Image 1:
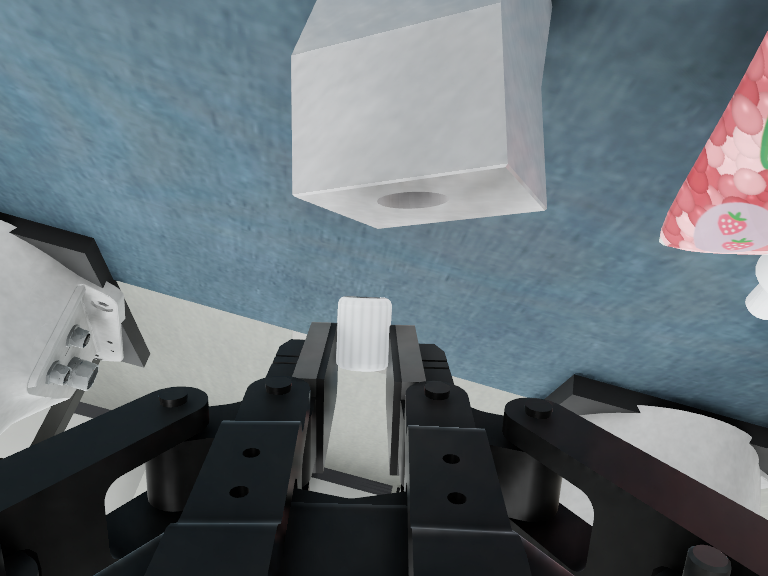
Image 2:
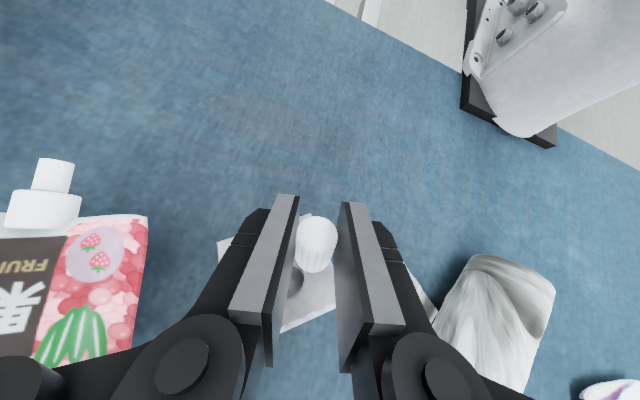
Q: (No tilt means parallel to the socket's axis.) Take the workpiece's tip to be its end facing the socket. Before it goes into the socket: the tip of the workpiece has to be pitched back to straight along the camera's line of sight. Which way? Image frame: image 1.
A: Away from the lens
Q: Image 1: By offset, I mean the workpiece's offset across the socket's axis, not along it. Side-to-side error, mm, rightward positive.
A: -13 mm
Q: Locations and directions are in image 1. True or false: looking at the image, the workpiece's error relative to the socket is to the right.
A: False
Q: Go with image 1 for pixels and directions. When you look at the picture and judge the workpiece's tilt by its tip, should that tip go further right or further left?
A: The tip should go further left.
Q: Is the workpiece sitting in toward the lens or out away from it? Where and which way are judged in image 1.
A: out
